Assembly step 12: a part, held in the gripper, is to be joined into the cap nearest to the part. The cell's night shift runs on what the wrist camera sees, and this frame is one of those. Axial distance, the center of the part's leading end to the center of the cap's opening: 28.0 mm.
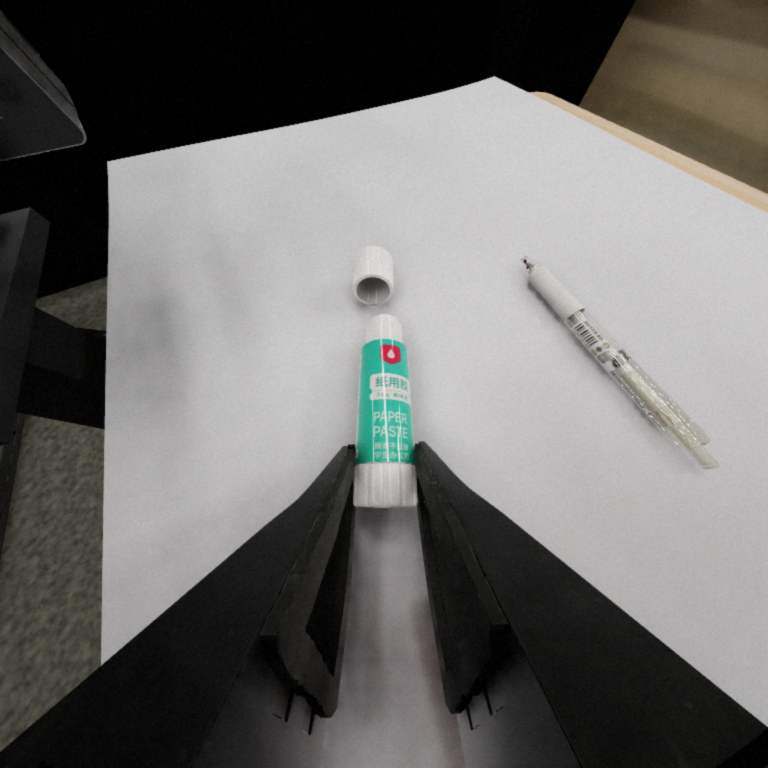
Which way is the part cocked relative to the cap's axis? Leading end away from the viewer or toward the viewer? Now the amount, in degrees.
3 degrees away

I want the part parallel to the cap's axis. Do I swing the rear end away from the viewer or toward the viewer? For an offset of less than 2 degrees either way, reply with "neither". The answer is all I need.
Away

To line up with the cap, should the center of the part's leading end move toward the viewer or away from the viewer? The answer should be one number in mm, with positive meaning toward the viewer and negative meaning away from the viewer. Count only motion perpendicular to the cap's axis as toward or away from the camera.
-2.4

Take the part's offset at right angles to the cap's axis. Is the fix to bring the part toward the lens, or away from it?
Away from the lens, 2.4 mm.
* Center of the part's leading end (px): [384, 325]
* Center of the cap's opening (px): [373, 291]
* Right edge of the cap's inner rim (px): [390, 291]
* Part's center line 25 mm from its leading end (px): [384, 362]
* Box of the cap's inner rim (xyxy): [356, 277, 390, 303]
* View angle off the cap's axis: 44 degrees
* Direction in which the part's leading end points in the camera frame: [-0.01, -0.89, 0.45]
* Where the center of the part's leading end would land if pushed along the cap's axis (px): [383, 288]
